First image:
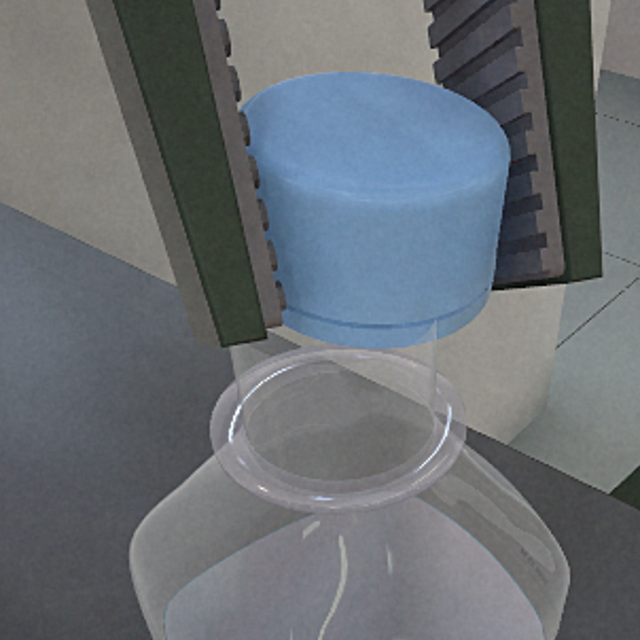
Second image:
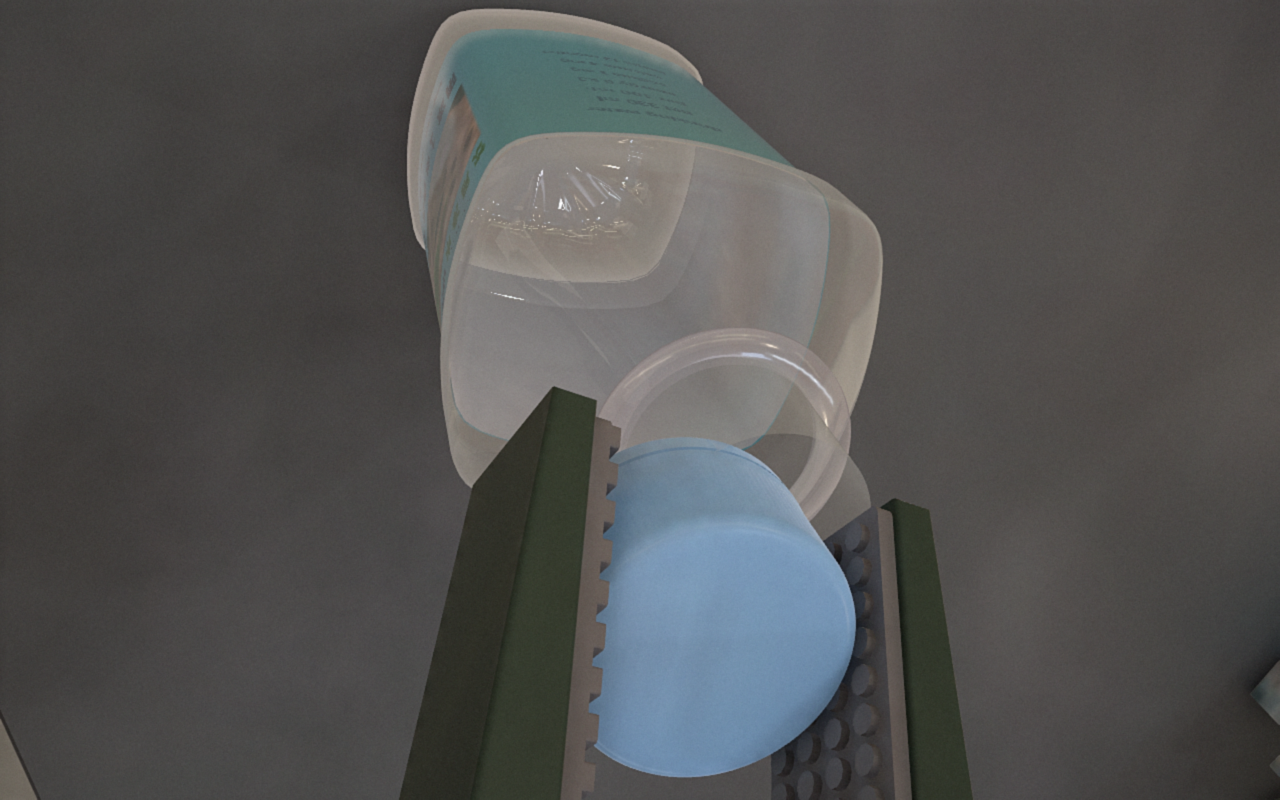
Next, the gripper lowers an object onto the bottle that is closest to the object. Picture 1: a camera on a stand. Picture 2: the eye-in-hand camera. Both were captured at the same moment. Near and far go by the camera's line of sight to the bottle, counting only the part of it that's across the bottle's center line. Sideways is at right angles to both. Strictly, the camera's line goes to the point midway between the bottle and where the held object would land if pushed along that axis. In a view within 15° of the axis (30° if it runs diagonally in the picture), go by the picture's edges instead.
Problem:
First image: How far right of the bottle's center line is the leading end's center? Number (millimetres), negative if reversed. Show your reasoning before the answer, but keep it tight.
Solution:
Leading end at (369, 273), bottle at (340, 414)
Gap along the axis ≈ 14.7 mm
Pushed straight on, it lands at (372, 367)
Its miss has a component of 34.3 px right
Scale that way ≈ 7.36 px/mm
Offset = 34.3 / 7.36 = 4.7 mm
Final answer: 4.7
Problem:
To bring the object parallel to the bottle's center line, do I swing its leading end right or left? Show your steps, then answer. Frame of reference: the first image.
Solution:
Leading end at (369, 273)
10 mm back along its center line: (371, 200)
If it were straight, that would be at (367, 197)
The difference has a component of 4.5 px right
At about 8.43 px/mm, that's 4.5 / 8.43 = 0.5 mm
Its tail end leans asin(0.5 / 10) = 3° that way, so its leading end points left
Final answer: Right
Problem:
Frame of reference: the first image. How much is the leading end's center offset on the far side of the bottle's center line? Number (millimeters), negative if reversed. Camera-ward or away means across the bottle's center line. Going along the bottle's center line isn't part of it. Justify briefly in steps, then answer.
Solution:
The first image: leading end at (369, 273), bottle at (340, 414)
The second image: leading end at (668, 562), bottle at (722, 455)
Let g be the gap along the axis, d the offset away from the first image's camera, and s the offset to the right in the first image
s ≈ 4.7 mm
In the first image it looks 17.8 mm out along the axis: 0.77 g + 0.63 d - 0.02 s = 17.8
In the second image it looks -11.2 mm across the axis (right is positive): -0.94 d - 0.34 s = -11.2
Solving: g = 14.9 mm, d = 10.2 mm
Final answer: 10.2
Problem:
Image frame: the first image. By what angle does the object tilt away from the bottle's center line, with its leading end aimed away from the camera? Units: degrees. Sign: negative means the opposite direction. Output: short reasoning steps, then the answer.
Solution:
If it were straight, the object would be seen about 60° from end-on
It's seen about 57° from end-on
Its tail end leans 60 - 57 = 3° closer to the camera, so its leading end points farther from the camera
Final answer: 3
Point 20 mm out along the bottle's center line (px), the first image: (331, 278)
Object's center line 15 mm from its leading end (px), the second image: (703, 636)
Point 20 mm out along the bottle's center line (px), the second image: (773, 546)
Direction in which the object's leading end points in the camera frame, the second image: [-0.22, -0.38, 0.90]
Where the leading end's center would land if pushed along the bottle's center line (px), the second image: (640, 494)
